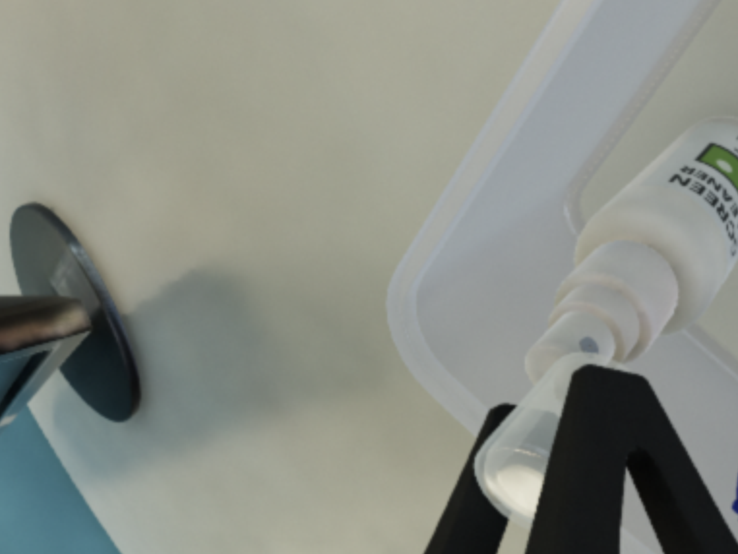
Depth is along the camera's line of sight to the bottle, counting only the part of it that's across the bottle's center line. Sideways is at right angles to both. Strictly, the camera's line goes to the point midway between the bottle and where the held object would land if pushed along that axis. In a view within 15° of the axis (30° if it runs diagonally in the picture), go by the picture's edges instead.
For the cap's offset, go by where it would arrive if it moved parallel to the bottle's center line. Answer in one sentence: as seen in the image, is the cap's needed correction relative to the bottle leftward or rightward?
Its needed correction is leftward.
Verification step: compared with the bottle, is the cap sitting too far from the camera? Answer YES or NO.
NO
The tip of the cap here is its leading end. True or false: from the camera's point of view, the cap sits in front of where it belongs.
True
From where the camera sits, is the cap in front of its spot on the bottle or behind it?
in front
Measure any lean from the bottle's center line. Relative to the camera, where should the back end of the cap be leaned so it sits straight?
Toward the camera
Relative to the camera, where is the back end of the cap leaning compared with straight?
Away from the camera
